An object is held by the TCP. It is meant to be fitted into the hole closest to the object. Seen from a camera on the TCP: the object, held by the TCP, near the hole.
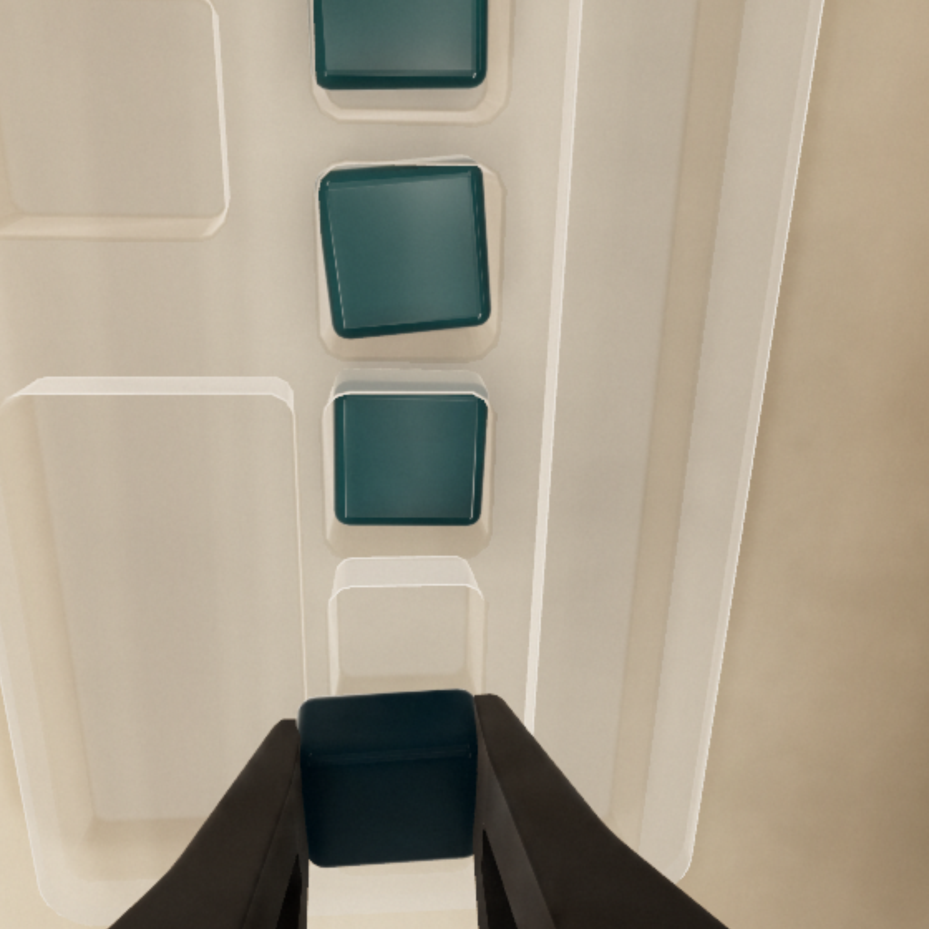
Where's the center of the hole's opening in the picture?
(407, 659)
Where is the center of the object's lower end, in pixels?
(389, 746)
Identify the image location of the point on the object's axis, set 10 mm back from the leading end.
(392, 814)
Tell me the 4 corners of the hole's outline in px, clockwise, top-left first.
(326, 588), (487, 586), (481, 724), (330, 729)
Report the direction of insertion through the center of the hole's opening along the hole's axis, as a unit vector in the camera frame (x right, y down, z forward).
[-0.08, -0.40, 0.91]
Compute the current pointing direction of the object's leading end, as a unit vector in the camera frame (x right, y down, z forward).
[-0.08, -0.57, 0.82]
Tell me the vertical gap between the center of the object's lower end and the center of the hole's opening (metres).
0.024 m
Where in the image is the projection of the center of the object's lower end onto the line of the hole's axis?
(416, 763)
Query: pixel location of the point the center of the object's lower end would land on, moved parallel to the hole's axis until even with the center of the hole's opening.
(384, 644)
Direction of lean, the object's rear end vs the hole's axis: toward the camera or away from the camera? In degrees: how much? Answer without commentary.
away, 11 degrees
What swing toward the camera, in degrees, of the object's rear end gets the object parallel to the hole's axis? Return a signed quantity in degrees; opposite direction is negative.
11
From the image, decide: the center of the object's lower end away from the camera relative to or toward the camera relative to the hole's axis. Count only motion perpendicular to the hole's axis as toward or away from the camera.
toward
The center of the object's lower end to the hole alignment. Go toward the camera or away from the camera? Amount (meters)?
away, 0.003 m
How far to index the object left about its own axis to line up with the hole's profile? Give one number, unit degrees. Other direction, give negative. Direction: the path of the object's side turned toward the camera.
-3
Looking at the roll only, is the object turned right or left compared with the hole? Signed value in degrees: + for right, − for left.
-3
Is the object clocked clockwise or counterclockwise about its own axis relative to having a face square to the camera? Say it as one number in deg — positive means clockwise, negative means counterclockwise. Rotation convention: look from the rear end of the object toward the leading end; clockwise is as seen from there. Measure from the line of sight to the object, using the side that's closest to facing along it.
0
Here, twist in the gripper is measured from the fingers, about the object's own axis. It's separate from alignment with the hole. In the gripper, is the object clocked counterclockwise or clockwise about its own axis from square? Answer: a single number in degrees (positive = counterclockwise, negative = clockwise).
1
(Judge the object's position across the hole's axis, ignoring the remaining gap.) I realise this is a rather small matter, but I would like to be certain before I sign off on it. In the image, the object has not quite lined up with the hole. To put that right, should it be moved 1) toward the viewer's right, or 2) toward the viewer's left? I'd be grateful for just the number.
1
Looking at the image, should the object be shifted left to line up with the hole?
No
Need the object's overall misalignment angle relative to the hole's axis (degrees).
11 degrees
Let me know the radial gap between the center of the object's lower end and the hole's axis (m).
0.004 m
